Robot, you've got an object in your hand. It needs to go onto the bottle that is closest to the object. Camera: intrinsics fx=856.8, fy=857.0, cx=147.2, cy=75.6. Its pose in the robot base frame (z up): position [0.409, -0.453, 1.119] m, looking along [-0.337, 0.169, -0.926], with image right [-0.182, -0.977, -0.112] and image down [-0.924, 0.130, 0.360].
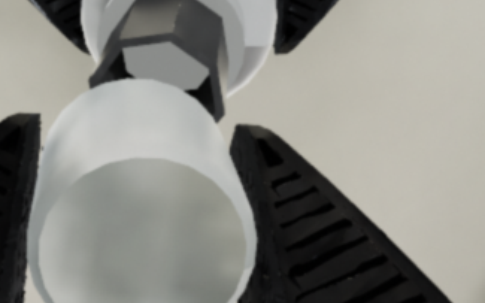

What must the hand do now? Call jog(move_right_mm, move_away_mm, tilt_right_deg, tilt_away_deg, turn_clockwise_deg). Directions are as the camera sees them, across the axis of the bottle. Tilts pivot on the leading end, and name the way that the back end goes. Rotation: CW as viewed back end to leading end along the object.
jog(0.3, -6.3, -8, 7, 0)
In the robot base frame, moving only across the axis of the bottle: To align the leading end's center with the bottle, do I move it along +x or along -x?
+x
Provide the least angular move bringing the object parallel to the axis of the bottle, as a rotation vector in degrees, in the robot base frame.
[-10, -3, 0]
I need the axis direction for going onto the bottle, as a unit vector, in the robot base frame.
[0.00, 0.00, -1.00]
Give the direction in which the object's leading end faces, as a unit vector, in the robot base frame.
[-0.06, 0.18, -0.98]
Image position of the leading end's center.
(134, 167)
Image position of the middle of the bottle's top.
(156, 97)
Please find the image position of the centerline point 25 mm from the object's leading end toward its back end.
(142, 248)
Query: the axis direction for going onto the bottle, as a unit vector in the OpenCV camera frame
[0.11, -0.36, 0.93]
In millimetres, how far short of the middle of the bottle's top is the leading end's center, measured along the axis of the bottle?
12.5 mm
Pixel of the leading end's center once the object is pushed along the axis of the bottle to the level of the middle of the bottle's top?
(144, 131)
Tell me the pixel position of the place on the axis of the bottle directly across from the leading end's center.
(147, 130)
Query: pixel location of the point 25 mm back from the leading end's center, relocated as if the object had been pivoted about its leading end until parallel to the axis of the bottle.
(107, 265)
